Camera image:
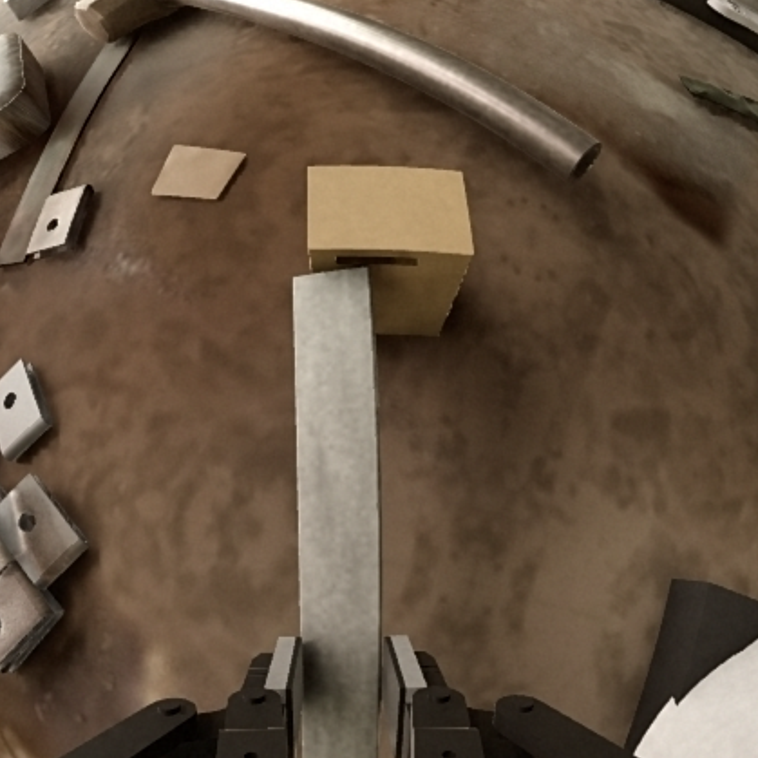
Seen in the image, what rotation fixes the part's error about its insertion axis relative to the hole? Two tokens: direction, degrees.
clockwise 14.8

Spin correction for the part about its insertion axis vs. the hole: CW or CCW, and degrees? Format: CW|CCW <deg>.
CW 14.8

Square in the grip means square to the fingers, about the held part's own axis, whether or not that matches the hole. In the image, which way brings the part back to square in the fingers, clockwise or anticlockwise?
clockwise

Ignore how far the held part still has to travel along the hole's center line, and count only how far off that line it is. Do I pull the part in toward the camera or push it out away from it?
Pull it in toward the camera, 5.3 mm.

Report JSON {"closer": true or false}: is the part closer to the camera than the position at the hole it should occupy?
{"closer": false}

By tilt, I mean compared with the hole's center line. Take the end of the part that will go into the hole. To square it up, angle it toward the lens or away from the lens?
Away from the lens

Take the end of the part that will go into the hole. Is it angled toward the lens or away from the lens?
Toward the lens

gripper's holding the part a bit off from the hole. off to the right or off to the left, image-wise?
to the left

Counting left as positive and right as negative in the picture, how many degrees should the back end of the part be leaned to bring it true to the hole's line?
1.5°
